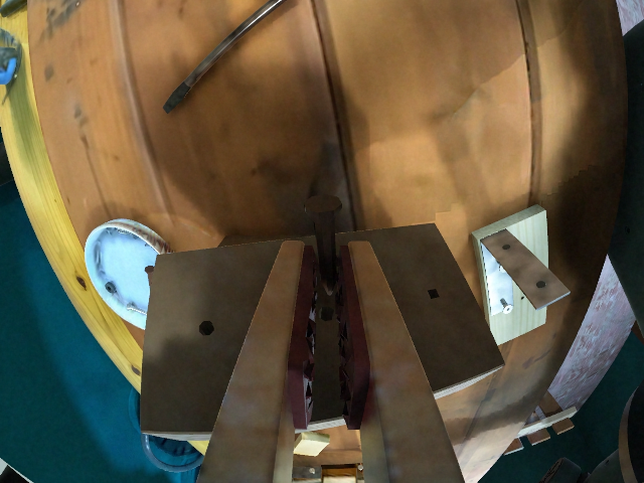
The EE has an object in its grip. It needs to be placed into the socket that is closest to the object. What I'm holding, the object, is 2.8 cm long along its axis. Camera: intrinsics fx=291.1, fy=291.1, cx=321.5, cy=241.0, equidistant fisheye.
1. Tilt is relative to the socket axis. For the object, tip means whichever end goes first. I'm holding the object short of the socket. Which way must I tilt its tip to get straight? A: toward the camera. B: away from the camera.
B
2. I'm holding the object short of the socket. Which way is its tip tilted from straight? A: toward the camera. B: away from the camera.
A
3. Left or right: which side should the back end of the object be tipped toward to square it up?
Right
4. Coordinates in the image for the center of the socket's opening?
[326, 313]
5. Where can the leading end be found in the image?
[329, 294]
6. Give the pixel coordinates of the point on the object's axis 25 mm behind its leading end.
[323, 213]
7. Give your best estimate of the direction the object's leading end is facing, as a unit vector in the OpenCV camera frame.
[0.07, 0.81, 0.58]
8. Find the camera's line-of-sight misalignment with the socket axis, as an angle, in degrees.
27°
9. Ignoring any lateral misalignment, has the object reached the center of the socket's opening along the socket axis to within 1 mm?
No
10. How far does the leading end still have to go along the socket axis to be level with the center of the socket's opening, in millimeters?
12 mm
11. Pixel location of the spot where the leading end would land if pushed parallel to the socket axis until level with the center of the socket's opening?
[326, 313]
